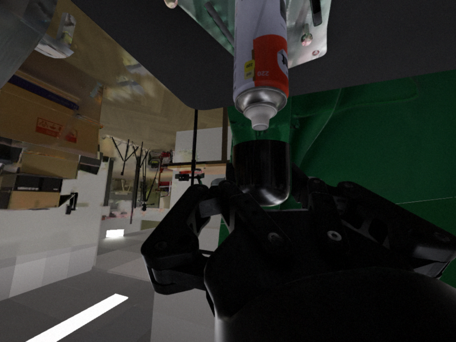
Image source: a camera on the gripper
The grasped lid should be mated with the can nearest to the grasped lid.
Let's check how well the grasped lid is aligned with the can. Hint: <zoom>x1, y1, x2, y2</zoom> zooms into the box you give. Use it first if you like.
<zoom>200, 80, 330, 210</zoom>
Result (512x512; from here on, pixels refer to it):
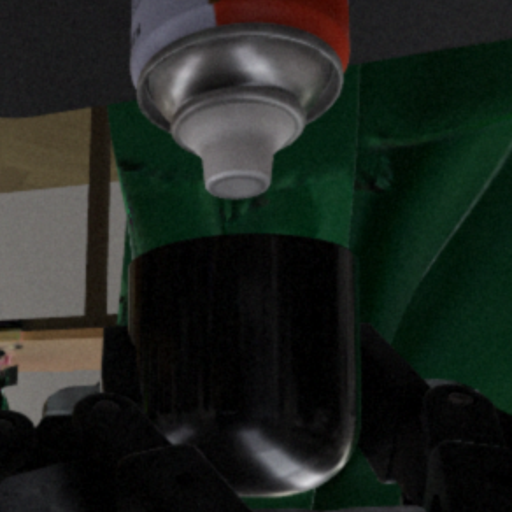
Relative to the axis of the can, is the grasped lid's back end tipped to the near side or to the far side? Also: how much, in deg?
0°
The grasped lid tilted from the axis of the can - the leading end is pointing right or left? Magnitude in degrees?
0°
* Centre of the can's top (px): (237, 187)
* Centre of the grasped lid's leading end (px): (239, 269)
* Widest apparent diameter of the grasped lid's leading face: 231 px
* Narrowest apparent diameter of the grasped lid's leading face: 63 px
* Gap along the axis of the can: 20 mm
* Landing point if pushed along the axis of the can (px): (239, 190)
